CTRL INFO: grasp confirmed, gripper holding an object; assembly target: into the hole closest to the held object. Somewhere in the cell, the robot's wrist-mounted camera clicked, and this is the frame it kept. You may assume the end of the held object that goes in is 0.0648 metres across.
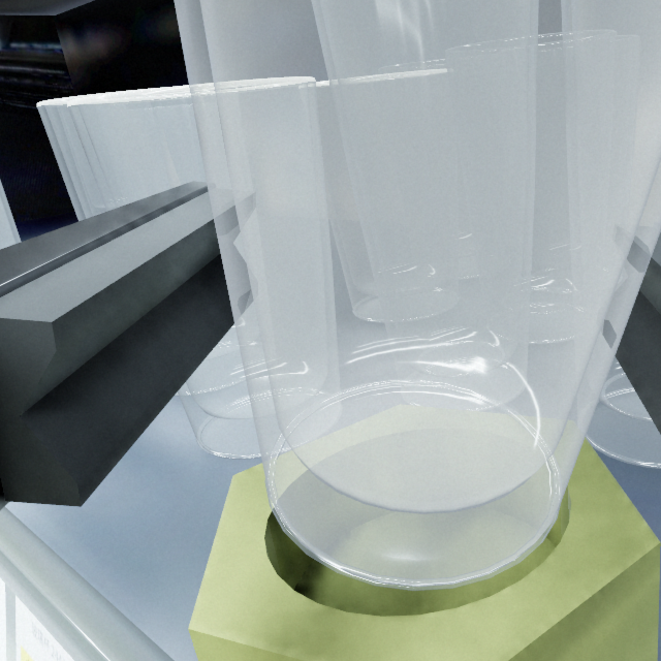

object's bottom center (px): (415, 471)
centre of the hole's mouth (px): (417, 502)
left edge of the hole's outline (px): (265, 525)
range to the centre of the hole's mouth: 14.8 cm
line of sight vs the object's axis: 46°
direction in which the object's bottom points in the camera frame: [-0.08, 0.84, 0.54]
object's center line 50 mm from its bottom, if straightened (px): (385, 242)
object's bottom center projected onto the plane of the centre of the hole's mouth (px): (420, 503)
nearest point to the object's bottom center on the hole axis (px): (413, 470)
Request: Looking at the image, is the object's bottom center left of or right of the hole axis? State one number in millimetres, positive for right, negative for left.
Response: +0.5
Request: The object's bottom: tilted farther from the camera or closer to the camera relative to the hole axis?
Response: farther
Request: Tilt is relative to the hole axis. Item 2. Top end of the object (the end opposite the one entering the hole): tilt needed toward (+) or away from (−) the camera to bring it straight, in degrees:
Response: -12°
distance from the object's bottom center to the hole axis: 0.6 mm
